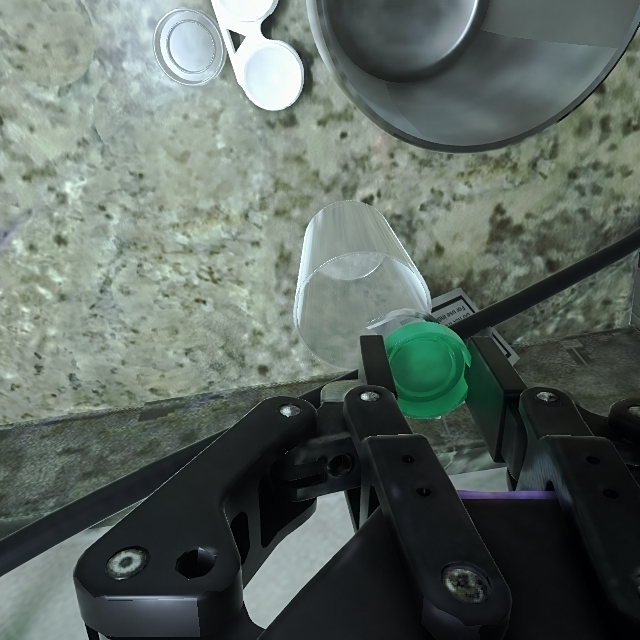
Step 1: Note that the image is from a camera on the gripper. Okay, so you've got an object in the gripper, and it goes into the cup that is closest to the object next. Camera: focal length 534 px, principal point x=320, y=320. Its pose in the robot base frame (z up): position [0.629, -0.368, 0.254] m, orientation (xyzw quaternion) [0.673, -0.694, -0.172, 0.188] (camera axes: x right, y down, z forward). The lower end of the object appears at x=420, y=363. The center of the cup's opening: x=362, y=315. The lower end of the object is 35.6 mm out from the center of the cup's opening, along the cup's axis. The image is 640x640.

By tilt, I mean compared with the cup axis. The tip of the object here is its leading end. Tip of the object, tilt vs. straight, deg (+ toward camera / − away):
-8°
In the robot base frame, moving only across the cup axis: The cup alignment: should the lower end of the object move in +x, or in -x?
-x
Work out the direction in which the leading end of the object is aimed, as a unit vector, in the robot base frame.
[-0.14, -0.04, -0.99]
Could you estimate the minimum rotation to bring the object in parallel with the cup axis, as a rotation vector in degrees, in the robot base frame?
[3, -8, 0]
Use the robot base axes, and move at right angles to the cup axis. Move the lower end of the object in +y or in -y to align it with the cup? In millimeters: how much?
15.2 mm +y
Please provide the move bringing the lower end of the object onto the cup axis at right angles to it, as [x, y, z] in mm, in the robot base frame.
[-1.1, 15.2, 0.0]
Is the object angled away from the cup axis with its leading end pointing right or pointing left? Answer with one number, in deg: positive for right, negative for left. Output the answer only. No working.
0
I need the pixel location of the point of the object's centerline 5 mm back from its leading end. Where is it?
x=423, y=370
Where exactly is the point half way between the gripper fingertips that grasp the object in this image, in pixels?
x=422, y=363
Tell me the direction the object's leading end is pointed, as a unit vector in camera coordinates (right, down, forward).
[0.02, -0.37, 0.93]
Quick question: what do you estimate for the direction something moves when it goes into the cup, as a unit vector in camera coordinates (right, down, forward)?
[-0.03, -0.49, 0.87]
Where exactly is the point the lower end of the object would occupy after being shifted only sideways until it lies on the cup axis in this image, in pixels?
x=373, y=368
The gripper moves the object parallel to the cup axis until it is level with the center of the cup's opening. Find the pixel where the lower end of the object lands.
x=402, y=311
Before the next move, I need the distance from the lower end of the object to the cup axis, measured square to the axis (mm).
15.3
